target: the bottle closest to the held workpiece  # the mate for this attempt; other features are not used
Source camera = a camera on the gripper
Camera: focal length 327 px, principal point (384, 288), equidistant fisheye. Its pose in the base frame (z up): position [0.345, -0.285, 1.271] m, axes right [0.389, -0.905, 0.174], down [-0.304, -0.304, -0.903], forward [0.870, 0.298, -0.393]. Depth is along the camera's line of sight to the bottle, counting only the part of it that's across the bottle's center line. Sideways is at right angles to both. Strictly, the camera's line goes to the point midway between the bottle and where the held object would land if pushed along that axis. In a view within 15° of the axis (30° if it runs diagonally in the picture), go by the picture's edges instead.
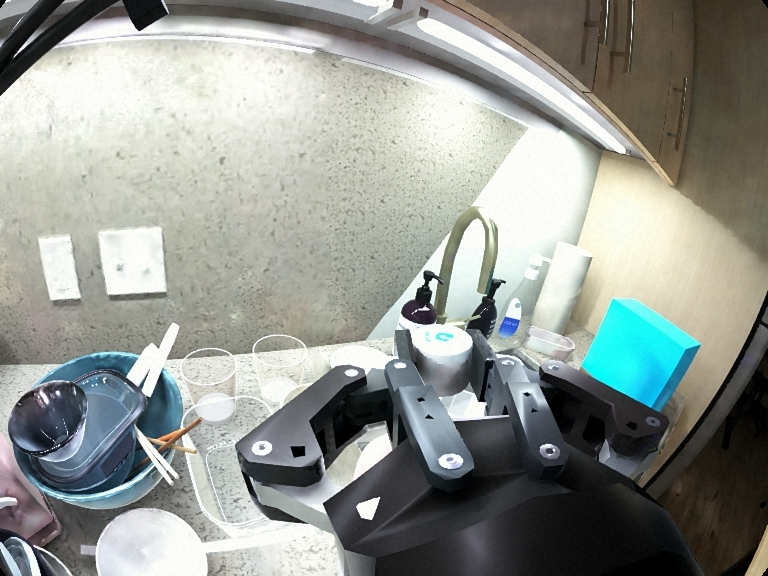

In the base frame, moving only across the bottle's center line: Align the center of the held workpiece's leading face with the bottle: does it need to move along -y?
yes
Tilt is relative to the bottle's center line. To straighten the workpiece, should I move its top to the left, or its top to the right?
Top to the right
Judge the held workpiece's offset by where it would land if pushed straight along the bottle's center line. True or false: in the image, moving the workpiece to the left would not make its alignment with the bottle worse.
False
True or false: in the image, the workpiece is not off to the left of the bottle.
False
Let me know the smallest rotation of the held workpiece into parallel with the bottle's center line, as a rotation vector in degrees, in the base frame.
[9, 1, 0]
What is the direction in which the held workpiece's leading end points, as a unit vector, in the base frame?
[0.02, -0.16, -0.99]
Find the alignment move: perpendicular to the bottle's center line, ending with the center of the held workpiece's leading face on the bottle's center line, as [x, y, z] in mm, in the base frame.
[3.8, -17.1, 0.0]
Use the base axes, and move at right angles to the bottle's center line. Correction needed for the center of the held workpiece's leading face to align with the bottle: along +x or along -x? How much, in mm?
+x, 3.8 mm
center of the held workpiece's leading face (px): (437, 377)
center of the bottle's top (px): (461, 404)
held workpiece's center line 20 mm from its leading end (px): (441, 344)
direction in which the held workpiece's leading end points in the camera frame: [-0.02, 0.93, 0.36]
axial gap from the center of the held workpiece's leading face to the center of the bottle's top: 14.2 mm
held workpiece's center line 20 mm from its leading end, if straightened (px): (448, 345)
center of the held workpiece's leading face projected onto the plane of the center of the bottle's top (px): (430, 397)
